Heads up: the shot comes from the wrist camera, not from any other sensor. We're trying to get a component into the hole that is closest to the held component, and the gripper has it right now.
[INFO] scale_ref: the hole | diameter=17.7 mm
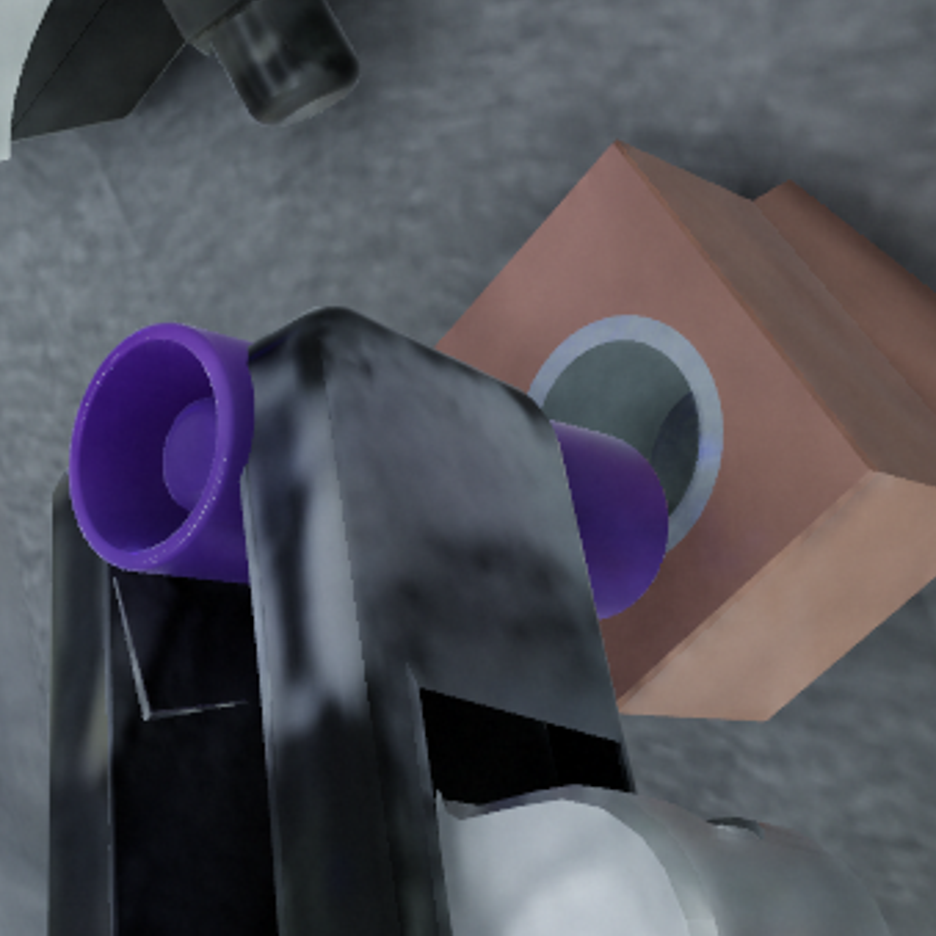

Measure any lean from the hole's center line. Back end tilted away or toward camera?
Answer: toward
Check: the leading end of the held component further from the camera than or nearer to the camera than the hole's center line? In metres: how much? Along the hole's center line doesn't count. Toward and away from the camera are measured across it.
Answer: Nearer, 0.0076 m
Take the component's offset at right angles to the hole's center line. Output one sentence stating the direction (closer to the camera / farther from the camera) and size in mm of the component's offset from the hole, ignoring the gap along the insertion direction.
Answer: The component is 7.6 mm closer to the camera.
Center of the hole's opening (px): (612,440)
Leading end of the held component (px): (588,525)
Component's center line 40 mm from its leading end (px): (204,455)
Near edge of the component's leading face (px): (669,545)
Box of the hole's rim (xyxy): [534, 340, 699, 544]
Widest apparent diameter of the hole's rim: 207 px
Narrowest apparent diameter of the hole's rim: 164 px
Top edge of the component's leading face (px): (606,434)
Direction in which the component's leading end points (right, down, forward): [0.67, 0.24, 0.70]
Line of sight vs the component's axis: 33.5°
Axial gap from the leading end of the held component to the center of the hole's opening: 0.0105 m
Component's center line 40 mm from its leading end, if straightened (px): (165,448)
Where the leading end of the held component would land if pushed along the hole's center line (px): (669,540)
